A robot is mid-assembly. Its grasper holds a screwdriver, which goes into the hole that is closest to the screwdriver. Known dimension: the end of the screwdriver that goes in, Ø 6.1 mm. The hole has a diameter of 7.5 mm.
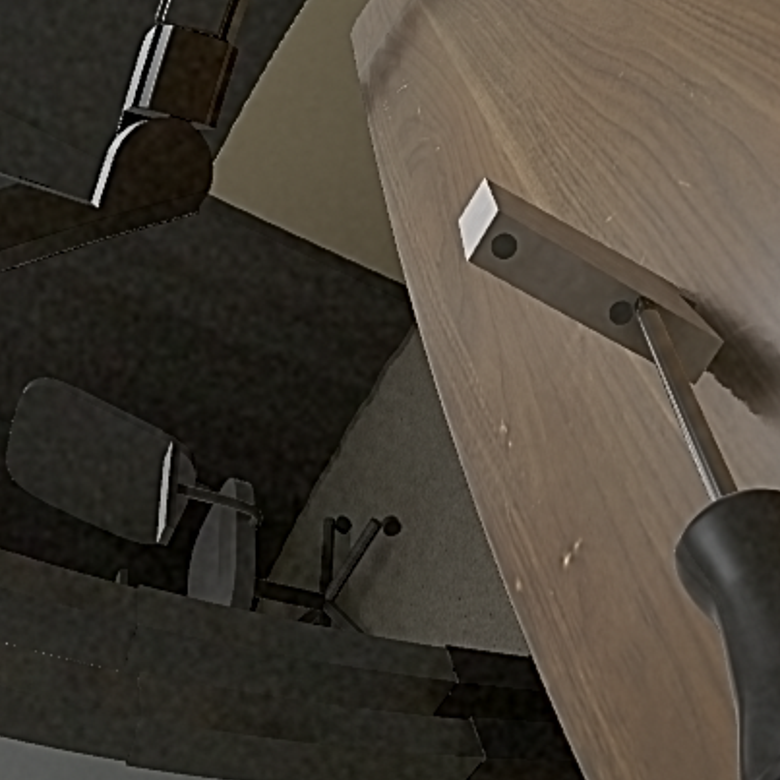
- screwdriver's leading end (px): (640, 297)
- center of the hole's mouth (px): (621, 312)
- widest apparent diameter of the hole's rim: 25 px
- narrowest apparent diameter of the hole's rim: 23 px
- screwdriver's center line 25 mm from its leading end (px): (656, 337)
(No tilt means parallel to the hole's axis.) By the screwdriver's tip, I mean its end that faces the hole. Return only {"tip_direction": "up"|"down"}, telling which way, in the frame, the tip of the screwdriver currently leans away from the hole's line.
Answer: {"tip_direction": "up"}
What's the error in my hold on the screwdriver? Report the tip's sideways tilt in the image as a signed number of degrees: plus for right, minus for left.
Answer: 5°
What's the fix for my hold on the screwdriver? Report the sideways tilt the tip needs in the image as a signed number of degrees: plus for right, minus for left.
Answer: -5°
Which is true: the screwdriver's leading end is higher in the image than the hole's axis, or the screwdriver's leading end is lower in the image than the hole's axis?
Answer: higher
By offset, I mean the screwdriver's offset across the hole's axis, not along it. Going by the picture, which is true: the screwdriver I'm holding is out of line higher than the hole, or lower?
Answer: higher
